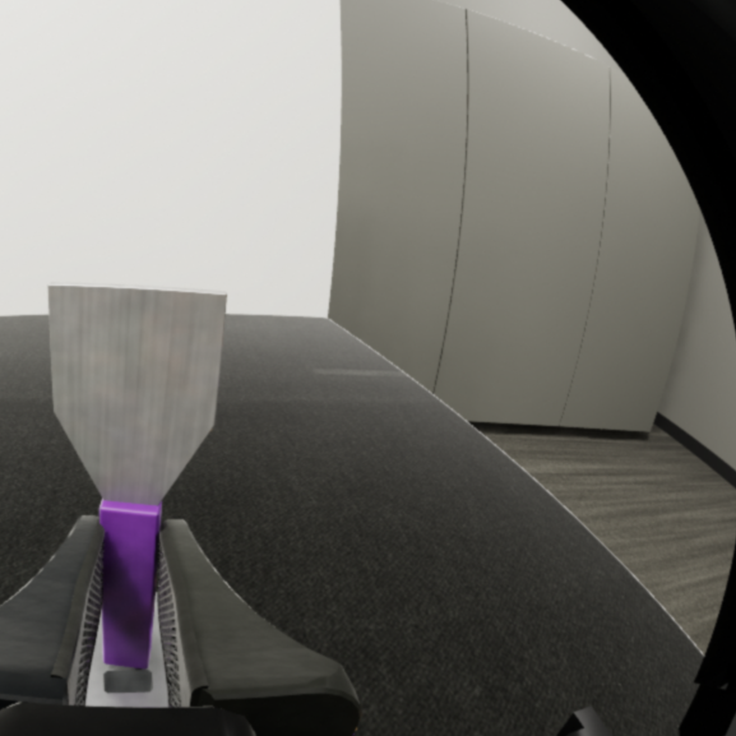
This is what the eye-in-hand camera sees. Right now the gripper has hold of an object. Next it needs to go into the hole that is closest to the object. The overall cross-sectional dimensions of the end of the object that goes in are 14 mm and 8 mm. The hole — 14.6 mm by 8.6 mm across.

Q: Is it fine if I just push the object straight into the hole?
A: Not yet. Tilt the object's rear end 4° away from the viewer, pivoting on its bottom. Twist it 10° anticlockwise, as seen from its rear end. Shift the object 7.6 mm toward the viewer. Then push it straight in.
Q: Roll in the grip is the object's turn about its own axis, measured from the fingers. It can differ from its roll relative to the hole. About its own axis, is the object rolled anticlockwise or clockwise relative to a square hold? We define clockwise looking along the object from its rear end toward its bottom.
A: Clockwise
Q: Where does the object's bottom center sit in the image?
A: (127, 658)
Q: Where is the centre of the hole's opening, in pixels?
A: (128, 681)
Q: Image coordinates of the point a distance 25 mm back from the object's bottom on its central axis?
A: (128, 606)
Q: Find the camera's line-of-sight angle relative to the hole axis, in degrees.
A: 37
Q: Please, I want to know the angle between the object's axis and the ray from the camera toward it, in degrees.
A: 35
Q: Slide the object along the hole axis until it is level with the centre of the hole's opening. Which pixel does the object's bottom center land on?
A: (127, 662)
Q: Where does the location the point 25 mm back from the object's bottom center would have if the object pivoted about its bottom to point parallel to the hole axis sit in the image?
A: (126, 601)
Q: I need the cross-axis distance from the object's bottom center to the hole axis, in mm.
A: 7.7
